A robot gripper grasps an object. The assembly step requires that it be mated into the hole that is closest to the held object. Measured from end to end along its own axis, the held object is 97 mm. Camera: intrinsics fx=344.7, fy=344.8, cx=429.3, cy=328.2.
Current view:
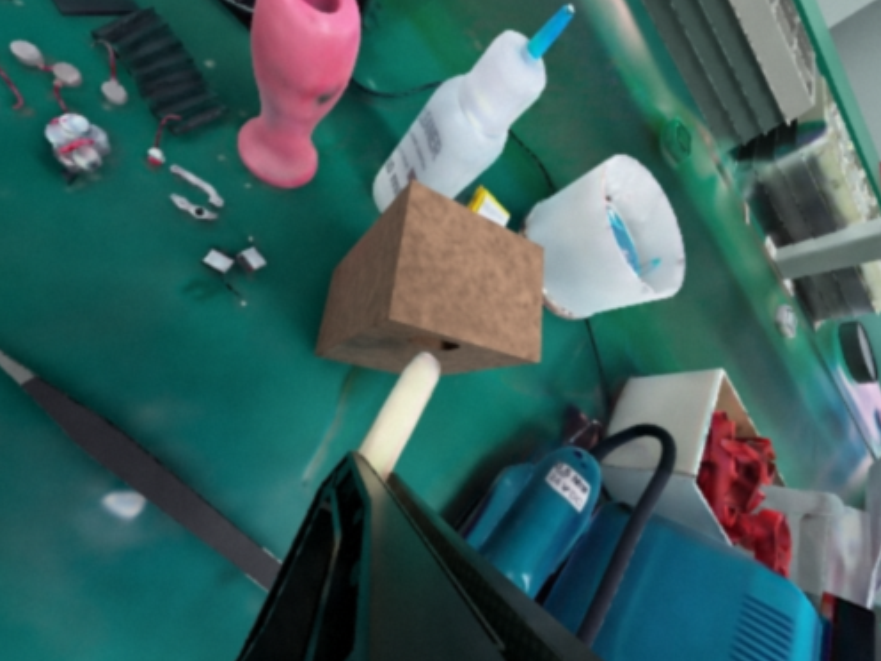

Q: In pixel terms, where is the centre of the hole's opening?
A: [433, 343]

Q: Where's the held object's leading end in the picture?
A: [430, 356]

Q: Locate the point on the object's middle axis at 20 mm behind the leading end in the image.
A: [396, 417]

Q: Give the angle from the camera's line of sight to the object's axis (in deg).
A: 74

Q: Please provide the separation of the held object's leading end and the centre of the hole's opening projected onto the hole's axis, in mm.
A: 4

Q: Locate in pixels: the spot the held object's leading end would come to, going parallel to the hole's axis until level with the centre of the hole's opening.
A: [432, 343]

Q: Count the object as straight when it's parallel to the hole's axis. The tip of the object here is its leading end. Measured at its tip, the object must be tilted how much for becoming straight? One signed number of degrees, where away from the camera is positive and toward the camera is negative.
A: -5°

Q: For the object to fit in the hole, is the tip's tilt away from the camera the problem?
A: Yes

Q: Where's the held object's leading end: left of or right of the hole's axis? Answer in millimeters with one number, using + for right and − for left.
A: 0

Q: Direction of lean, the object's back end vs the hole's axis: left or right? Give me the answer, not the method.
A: Left

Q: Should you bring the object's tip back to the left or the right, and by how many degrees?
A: The left, 21°
